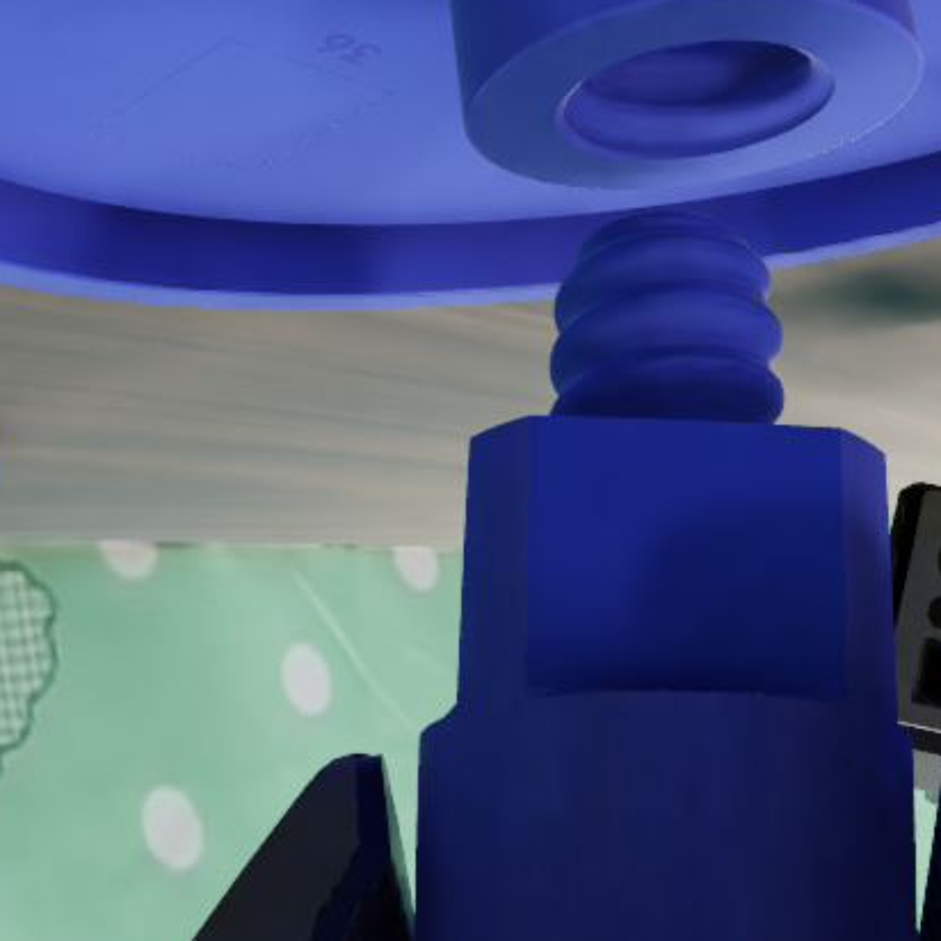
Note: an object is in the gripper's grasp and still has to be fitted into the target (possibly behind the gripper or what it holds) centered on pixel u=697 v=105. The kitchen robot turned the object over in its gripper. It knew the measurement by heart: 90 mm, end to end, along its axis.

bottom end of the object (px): (665, 252)
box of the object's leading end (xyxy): [575, 205, 755, 294]
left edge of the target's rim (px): (561, 127)
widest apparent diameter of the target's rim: 273 px
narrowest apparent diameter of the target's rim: 110 px
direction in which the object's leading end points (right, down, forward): [0.00, -0.98, 0.18]
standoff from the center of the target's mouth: 11.4 mm
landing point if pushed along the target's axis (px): (649, 148)
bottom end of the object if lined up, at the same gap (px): (716, 214)
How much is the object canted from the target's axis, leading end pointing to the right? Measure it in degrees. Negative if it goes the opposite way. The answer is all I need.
+7
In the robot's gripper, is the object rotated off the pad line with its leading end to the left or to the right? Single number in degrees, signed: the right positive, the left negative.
+1
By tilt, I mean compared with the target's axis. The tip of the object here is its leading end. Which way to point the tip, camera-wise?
Toward the camera.
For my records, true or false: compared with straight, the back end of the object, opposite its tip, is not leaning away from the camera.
True
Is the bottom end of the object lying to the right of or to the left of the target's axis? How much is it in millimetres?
left, 5.3 mm
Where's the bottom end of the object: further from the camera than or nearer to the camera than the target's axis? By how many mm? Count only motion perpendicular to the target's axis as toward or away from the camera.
further, 8.8 mm
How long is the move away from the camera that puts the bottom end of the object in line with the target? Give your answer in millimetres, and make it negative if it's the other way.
-8.8
